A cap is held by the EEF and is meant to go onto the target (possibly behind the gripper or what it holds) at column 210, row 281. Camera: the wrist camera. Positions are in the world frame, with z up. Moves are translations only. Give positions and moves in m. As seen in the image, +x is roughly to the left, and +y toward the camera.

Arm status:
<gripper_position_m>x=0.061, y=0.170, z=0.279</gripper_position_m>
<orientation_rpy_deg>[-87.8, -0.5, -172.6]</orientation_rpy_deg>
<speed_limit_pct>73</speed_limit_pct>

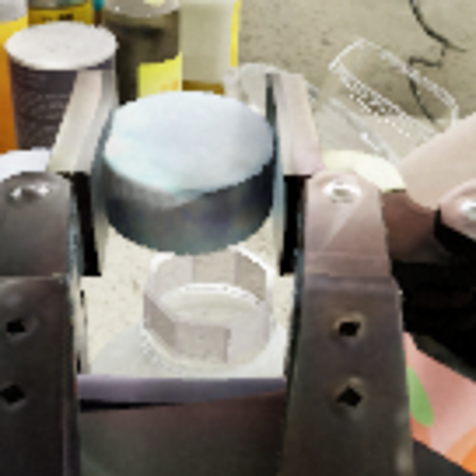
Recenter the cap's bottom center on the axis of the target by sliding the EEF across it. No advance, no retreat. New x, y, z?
x=0.056, y=0.171, z=0.279
